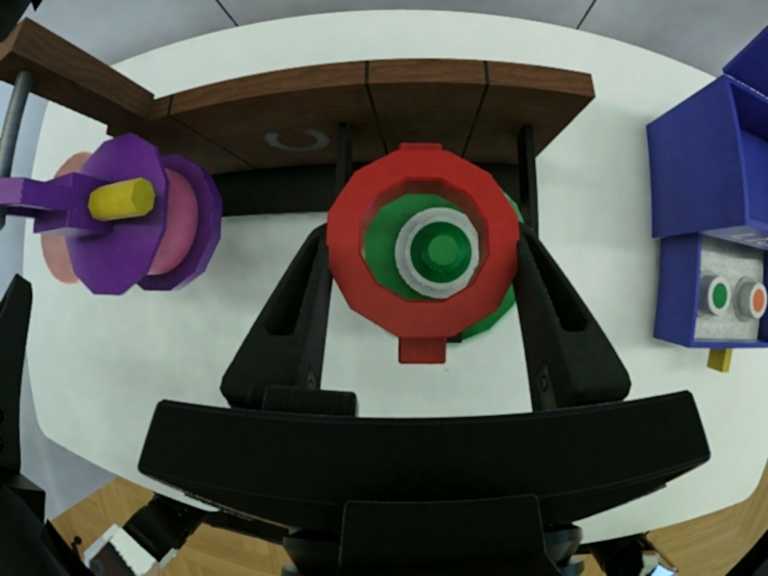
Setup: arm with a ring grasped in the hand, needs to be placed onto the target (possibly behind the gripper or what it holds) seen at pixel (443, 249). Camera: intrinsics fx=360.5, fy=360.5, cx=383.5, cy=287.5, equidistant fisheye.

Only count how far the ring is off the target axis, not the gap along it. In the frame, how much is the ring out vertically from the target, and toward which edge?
1.9 mm, toward the bottom edge
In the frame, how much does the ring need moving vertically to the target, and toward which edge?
1.9 mm, toward the top edge
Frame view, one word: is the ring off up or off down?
down
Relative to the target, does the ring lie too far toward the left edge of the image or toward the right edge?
It lies too far toward the left edge.
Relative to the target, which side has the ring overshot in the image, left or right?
Left
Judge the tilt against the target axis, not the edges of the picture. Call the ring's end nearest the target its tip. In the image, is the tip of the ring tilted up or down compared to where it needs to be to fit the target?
down
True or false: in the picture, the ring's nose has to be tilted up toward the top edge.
True
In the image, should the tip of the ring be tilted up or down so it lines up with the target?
up
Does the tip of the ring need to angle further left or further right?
Further right
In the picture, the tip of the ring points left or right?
left
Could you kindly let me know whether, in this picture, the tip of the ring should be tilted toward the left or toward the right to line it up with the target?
The tip should be tilted toward the right.
